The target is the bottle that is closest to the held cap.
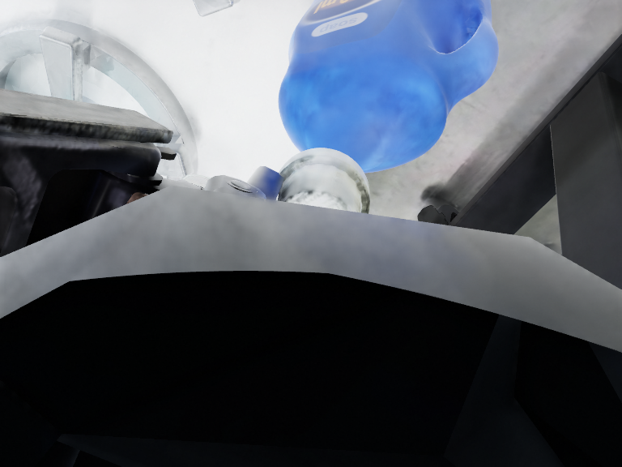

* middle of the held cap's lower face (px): (321, 193)
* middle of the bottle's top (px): (354, 144)
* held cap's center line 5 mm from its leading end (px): (320, 200)
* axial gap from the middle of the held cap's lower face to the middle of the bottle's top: 0.0251 m
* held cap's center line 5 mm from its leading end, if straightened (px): (317, 205)
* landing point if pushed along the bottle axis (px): (342, 142)
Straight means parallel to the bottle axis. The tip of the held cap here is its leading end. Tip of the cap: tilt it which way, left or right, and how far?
4° to the right
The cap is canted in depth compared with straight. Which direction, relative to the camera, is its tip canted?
Away from the camera
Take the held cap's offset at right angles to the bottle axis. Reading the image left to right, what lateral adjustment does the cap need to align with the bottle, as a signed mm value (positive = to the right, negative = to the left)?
+3.6 mm
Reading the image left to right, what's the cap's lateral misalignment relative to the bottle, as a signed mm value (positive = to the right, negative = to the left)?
-3.6 mm
